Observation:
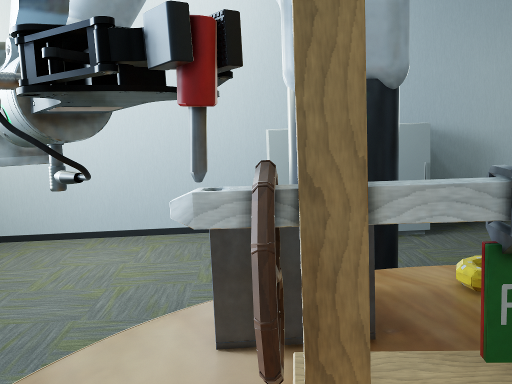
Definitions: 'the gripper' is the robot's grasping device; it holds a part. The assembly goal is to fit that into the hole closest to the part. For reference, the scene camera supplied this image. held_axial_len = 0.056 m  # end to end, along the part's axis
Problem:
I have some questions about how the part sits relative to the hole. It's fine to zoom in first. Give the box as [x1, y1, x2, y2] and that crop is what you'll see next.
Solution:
[130, 90, 250, 210]
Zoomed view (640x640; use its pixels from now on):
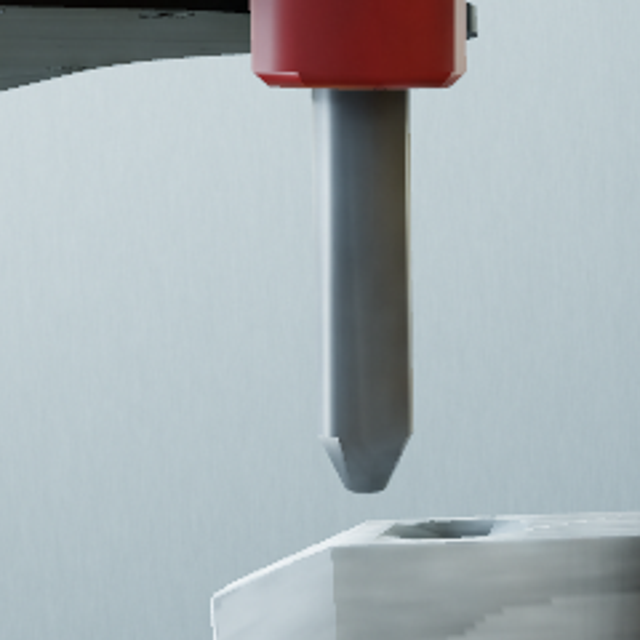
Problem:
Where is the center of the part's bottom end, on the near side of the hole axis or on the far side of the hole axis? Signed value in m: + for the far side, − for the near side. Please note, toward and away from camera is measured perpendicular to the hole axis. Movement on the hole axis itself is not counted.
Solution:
0.003
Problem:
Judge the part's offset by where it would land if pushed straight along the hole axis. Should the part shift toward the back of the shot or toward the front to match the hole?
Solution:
Toward the front
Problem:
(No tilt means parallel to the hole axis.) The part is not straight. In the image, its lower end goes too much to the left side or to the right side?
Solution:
left
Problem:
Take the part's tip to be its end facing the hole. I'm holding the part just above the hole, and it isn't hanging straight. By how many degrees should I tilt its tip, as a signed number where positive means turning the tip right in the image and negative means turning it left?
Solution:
3°
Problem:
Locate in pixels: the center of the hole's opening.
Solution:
(455, 529)
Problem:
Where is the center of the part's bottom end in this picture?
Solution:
(366, 491)
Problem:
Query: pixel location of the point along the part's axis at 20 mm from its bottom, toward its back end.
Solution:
(362, 189)
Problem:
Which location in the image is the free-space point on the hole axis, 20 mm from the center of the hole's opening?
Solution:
(438, 224)
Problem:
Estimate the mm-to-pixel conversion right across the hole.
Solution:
15.2
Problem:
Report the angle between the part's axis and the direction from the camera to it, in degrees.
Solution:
80°
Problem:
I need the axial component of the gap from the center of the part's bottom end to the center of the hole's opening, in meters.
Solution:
0.002 m
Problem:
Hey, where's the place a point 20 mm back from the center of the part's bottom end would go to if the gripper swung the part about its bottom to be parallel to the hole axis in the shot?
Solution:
(348, 189)
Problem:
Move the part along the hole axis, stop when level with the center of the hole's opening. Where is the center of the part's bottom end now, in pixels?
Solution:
(368, 528)
